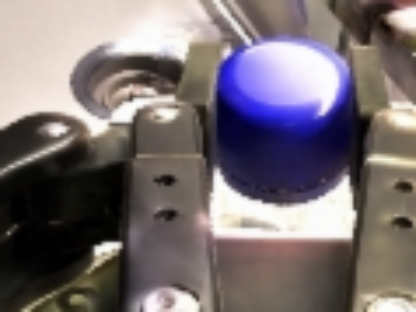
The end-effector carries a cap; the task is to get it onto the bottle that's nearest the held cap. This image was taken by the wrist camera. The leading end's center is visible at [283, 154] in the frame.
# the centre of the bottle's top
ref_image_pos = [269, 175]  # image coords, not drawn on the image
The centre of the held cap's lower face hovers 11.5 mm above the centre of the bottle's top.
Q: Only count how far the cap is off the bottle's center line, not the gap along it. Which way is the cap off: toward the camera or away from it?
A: Toward the camera, 3.9 mm.
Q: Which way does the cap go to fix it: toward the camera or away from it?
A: Away from the camera, 3.9 mm.
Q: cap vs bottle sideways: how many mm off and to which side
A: 2.5 mm, right
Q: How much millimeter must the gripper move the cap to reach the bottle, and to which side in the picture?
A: 2.5 mm to the left
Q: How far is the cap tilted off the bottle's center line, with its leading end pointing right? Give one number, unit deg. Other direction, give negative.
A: 8
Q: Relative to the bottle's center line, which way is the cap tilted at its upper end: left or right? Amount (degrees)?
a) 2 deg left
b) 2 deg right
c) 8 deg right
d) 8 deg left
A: d
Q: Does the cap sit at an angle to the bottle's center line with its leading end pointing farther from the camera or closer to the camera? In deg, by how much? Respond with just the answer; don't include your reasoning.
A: 0 deg
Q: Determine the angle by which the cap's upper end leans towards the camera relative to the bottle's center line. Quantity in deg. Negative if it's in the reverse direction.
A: 0
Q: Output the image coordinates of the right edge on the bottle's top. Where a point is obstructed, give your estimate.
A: [321, 184]
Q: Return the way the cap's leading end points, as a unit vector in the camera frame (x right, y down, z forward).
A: [0.01, 0.83, 0.56]
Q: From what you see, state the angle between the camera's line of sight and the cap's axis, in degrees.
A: 45
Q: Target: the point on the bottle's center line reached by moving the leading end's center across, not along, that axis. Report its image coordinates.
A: [274, 140]
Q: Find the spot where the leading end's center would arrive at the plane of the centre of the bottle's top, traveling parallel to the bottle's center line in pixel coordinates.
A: [277, 189]
